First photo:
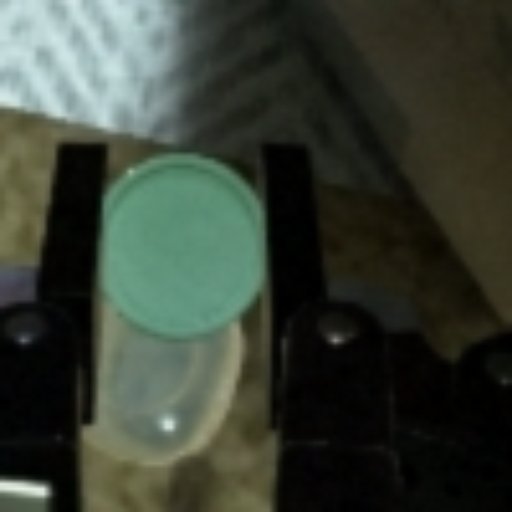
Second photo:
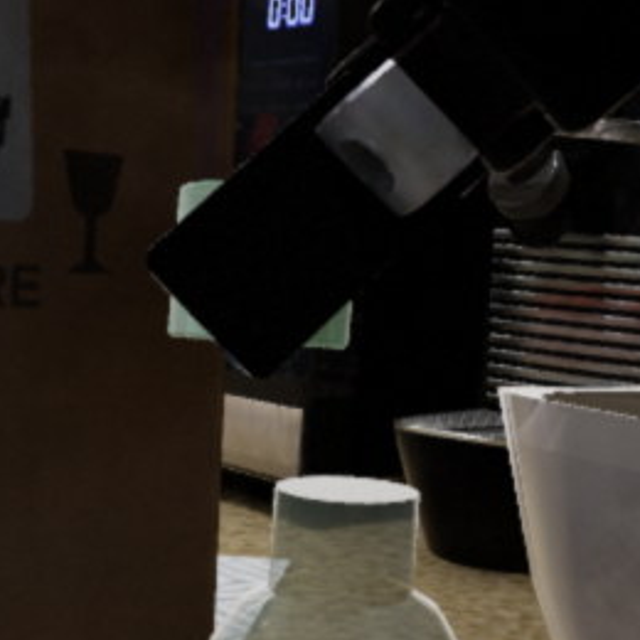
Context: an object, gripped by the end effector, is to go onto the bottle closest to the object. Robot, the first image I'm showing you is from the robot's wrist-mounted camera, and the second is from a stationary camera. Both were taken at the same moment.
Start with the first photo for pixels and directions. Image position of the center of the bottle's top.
(135, 349)

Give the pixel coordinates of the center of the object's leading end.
(179, 257)

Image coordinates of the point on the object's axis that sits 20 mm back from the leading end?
(180, 244)

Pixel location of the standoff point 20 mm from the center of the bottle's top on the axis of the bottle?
(121, 342)

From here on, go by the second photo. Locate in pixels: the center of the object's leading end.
(258, 342)

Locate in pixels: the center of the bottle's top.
(347, 489)

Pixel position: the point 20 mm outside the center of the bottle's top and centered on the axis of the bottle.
(358, 337)

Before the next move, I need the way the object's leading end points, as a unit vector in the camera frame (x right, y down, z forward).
[-0.07, 0.99, -0.11]

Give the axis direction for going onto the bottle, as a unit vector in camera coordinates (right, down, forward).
[-0.07, 1.00, -0.03]

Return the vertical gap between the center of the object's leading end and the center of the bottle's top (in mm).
18 mm

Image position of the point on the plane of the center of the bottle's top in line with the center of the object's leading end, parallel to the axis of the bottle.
(248, 475)

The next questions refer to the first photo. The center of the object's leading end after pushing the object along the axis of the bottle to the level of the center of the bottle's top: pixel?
(186, 270)

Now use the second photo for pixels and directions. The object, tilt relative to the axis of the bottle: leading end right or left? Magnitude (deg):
Left, 1 degree

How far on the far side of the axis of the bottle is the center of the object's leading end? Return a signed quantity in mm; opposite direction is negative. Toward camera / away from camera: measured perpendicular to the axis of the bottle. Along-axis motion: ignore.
+7

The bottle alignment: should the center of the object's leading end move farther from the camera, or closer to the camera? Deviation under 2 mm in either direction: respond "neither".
Closer

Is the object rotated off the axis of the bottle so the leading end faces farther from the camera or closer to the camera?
Closer

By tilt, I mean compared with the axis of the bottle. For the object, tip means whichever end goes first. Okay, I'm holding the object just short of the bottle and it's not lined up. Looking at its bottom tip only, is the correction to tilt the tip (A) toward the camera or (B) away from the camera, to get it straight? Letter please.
B

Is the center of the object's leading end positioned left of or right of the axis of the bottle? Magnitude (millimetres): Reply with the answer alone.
Left, 13 mm

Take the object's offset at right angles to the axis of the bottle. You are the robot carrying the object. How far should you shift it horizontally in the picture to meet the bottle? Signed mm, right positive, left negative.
+13 mm
